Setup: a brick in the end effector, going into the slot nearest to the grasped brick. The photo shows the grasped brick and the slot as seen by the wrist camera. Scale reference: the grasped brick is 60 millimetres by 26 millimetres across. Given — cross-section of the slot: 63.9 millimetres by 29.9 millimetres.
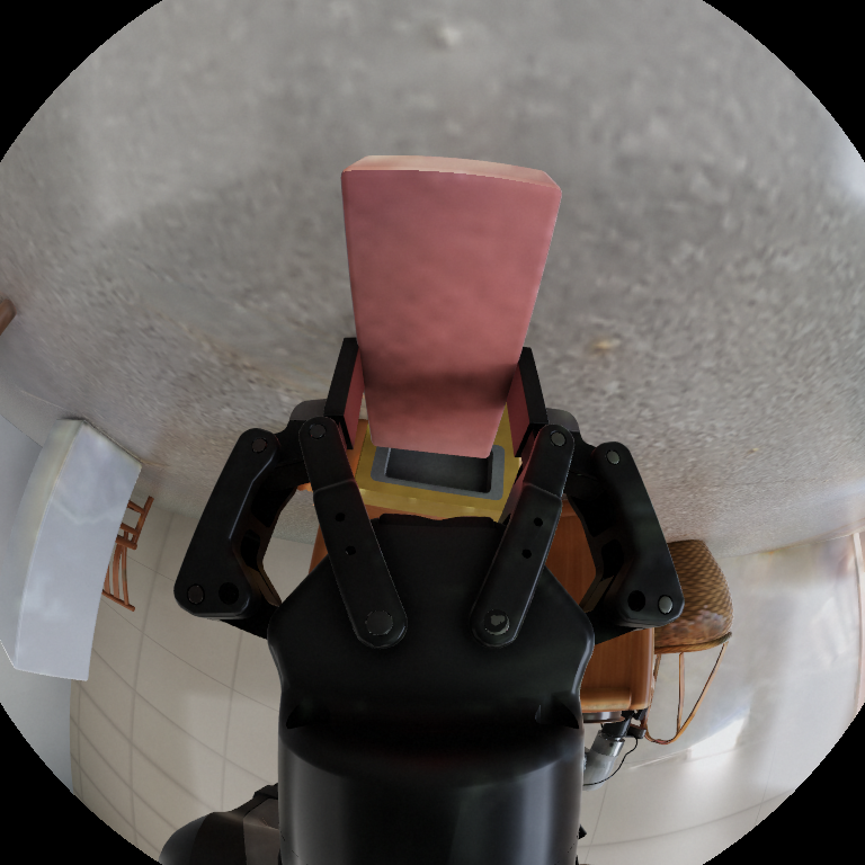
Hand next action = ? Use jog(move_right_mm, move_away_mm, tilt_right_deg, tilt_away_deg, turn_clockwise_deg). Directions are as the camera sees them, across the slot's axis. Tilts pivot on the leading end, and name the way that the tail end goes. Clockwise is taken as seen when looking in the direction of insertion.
jog(8.3, -0.1, 5, -6, 1)
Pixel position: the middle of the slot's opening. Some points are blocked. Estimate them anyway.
(440, 462)
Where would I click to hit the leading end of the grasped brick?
(432, 433)
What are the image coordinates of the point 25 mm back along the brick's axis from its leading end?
(434, 402)
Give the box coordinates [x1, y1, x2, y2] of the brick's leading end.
[371, 409, 488, 460]
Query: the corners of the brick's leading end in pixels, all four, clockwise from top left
(381, 409), (488, 421), (487, 460), (371, 447)
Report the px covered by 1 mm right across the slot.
1.7
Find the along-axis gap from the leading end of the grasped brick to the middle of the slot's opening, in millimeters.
31
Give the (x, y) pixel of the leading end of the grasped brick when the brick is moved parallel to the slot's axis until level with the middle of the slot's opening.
(426, 459)
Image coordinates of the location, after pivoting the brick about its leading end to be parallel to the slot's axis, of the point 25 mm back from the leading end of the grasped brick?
(437, 407)
